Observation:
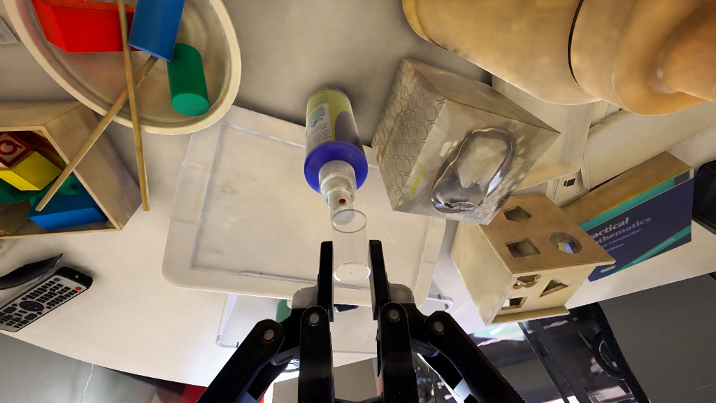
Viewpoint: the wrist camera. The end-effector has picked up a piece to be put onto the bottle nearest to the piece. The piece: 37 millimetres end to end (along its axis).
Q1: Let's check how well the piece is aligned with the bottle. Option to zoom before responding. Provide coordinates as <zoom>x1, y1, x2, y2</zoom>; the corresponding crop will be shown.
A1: <zoom>280, 180, 390, 290</zoom>
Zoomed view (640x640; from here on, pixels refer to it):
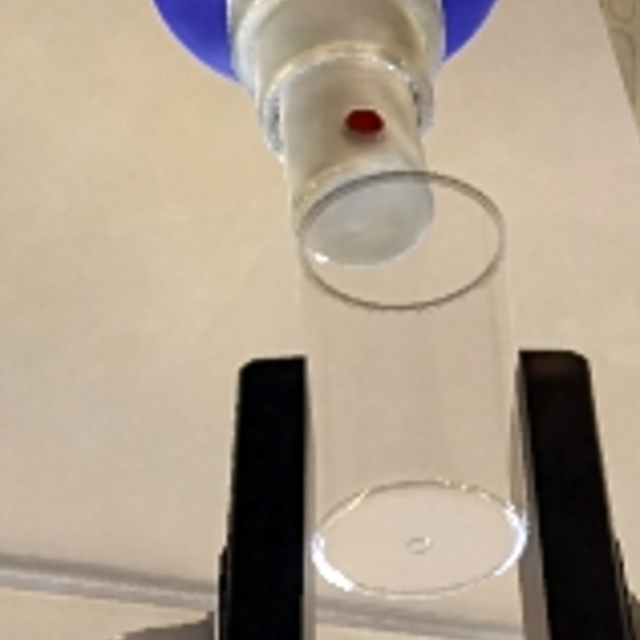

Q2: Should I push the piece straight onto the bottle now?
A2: Not yet. Swing the piece's tail end 3.8° right and 5.2° to the near side, pivoting on its leading end. Shift the piece 3.8 mm left. Then guide it straight on.
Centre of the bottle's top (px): [363, 219]
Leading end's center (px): [402, 243]
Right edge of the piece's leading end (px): [507, 234]
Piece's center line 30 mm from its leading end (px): [415, 481]
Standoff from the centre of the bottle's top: 3.9 mm
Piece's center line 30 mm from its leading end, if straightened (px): [433, 462]
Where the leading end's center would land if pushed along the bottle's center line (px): [398, 219]
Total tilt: 6.5°
